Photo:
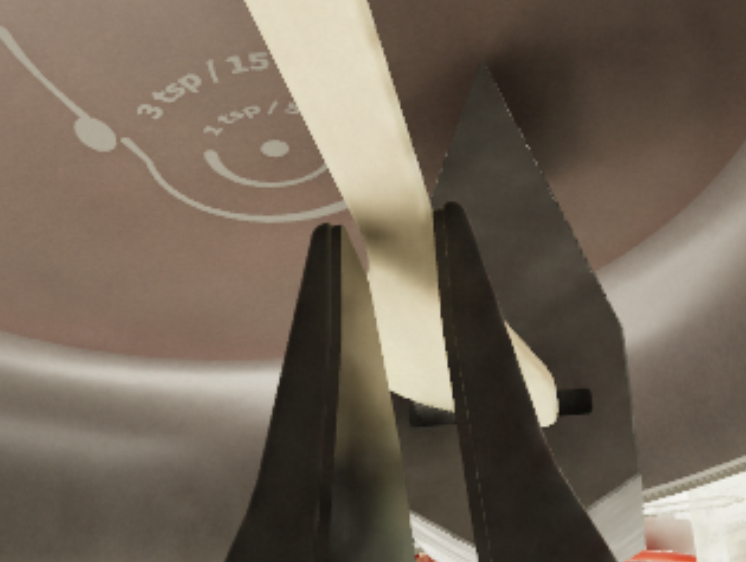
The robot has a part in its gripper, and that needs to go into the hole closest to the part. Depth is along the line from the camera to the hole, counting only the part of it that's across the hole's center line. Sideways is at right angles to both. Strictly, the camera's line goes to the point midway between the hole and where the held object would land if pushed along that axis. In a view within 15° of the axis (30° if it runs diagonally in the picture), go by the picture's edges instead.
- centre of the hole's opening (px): (499,407)
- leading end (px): (471,410)
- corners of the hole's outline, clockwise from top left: (409,402), (591,387), (593,413), (409,427)
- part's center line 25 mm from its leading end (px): (448,352)
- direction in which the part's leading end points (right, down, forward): [0.16, 0.48, 0.86]
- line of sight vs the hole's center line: 21°
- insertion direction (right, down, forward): [0.20, 0.51, 0.84]
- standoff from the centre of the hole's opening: 8.7 mm
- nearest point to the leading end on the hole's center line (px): (491,389)
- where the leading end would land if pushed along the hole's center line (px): (480,428)
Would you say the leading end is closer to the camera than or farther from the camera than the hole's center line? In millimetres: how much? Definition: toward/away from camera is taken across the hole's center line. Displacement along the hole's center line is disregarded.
1.8 mm closer
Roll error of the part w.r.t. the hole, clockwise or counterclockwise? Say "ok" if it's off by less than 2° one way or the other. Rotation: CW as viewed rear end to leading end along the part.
clockwise
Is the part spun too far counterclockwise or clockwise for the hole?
Clockwise
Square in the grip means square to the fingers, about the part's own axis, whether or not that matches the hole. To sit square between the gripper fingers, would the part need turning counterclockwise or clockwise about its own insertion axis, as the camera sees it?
Counterclockwise
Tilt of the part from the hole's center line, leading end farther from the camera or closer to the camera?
farther
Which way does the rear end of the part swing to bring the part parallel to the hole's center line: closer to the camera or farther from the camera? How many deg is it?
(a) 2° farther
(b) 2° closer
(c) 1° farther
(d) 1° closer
a
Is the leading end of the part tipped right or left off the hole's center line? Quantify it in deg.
1° left
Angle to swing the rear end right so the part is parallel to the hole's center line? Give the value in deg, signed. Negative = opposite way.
-1
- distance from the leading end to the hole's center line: 4.6 mm
